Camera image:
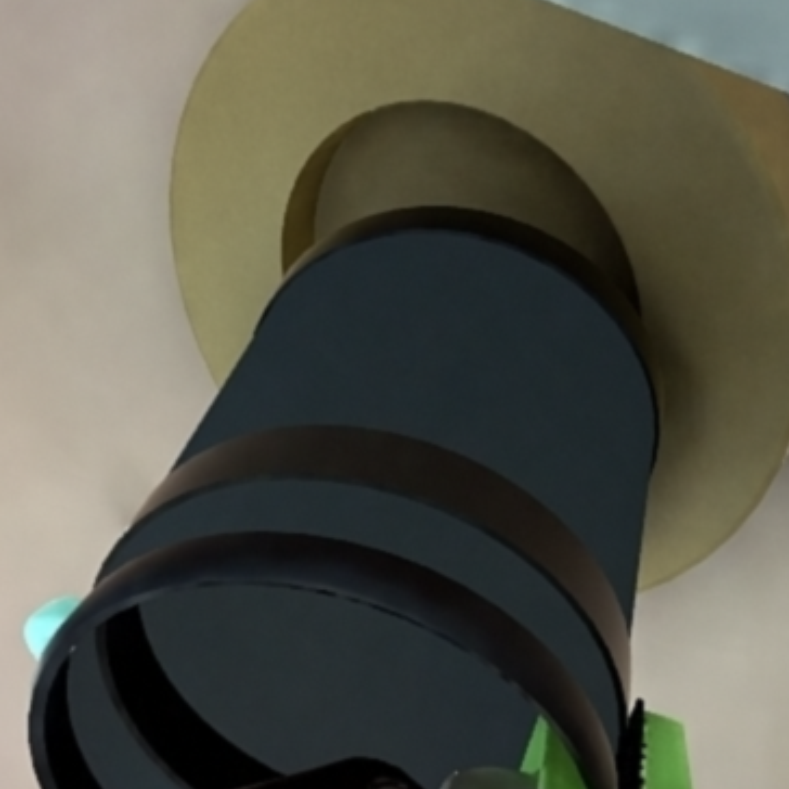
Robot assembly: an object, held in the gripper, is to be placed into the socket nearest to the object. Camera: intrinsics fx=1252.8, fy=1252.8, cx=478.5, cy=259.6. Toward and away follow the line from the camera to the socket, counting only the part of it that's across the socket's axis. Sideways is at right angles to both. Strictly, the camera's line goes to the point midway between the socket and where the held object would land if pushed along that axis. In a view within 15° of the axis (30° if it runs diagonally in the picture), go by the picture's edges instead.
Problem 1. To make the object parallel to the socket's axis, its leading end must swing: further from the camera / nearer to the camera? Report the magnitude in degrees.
nearer, 8°

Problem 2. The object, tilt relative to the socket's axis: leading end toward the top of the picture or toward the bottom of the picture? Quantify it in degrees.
up, 16°

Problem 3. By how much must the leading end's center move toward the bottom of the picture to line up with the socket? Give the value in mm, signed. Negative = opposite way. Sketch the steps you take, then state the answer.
Leading end at (457, 387), socket at (449, 299)
Gap along the axis ≈ 12.6 mm
Pushed straight in, it lands at (486, 361)
Its miss has a component of 71.1 px toward the bottom of the picture
Scale that way ≈ 4.88 px/mm
Offset = 71.1 / 4.88 = 14.6 mm
So: -14.6

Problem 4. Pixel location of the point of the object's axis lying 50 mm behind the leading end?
(397, 558)

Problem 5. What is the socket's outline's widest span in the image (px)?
409 px

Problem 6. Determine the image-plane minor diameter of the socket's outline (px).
327 px

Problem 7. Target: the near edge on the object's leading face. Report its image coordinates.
(598, 263)

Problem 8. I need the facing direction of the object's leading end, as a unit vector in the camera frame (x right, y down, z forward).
[0.18, -0.47, 0.86]

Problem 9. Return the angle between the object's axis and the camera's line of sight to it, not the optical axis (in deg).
36°
